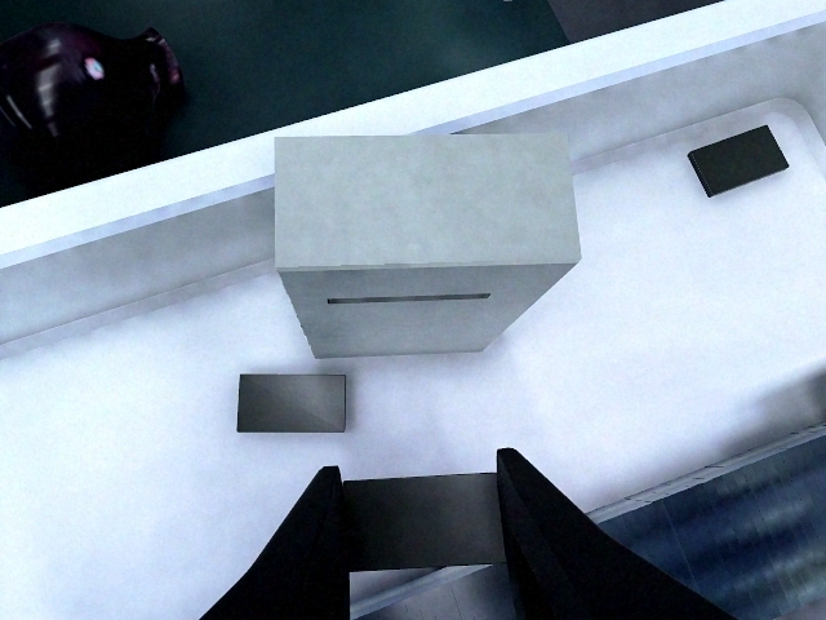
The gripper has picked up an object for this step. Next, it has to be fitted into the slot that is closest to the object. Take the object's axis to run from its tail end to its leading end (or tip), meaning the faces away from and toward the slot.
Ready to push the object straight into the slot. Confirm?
Not yet. Twist the object 5.4° clockwise, as seen from its tail end. Move the object 6.2 mm towards the camera. Then guide it straight in.
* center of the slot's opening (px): (409, 298)
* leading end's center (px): (421, 476)
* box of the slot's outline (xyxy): [326, 293, 491, 304]
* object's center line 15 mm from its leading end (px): (426, 565)
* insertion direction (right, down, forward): [-0.05, -0.97, 0.22]
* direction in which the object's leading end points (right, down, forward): [-0.06, -0.97, 0.24]
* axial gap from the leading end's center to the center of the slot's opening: 31.1 mm
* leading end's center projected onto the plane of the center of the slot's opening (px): (411, 306)
